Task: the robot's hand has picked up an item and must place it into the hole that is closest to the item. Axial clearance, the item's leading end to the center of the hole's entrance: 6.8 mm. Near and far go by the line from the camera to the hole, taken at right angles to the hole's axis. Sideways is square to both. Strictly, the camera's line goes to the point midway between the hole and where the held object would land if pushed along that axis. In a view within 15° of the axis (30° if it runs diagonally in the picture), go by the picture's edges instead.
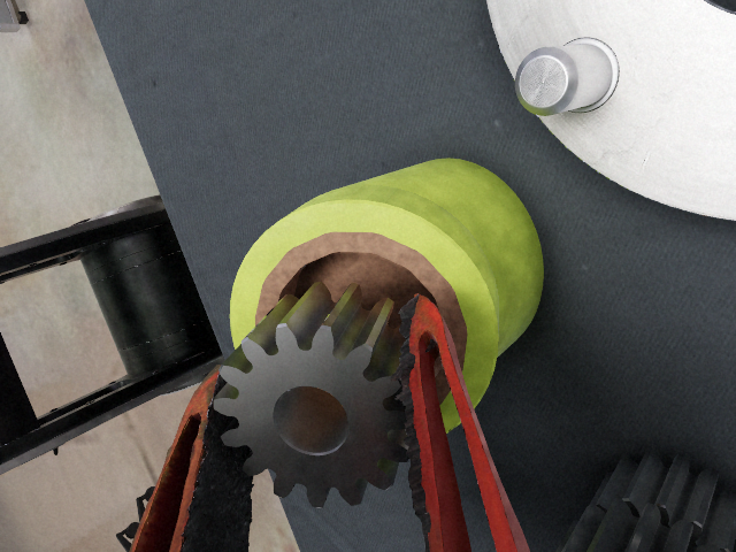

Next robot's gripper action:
Move the item 5 mm to the near side. Then slide it straight in.

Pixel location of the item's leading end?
(341, 364)

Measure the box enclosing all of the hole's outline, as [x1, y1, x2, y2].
[273, 251, 444, 412]

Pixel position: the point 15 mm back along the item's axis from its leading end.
(324, 395)

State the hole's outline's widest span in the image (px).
176

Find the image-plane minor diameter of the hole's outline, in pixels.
156

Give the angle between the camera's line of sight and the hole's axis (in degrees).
27.7

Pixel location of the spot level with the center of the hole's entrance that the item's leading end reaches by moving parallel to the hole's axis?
(348, 351)
